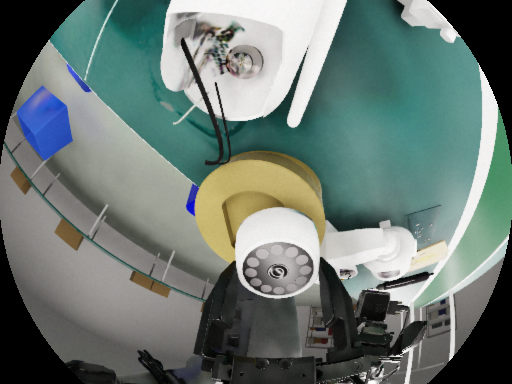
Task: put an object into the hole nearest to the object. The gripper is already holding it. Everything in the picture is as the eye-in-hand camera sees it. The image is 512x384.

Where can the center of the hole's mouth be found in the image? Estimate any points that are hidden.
(254, 228)
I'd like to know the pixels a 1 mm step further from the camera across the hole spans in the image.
0.8
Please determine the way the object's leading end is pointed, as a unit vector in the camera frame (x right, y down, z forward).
[0.11, -0.25, 0.96]
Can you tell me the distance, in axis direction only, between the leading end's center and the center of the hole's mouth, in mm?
27.1 mm
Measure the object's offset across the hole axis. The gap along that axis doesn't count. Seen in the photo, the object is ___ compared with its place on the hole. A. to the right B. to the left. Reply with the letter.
A
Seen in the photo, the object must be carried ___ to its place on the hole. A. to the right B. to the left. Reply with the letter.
B
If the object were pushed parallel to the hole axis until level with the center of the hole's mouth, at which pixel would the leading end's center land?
(281, 232)
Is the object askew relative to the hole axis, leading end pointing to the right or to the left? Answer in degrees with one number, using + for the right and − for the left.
-6
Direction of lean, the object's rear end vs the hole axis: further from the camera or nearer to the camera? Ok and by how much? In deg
nearer, 11°
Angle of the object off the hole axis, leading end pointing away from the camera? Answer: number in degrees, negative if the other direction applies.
11
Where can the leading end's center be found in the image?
(278, 250)
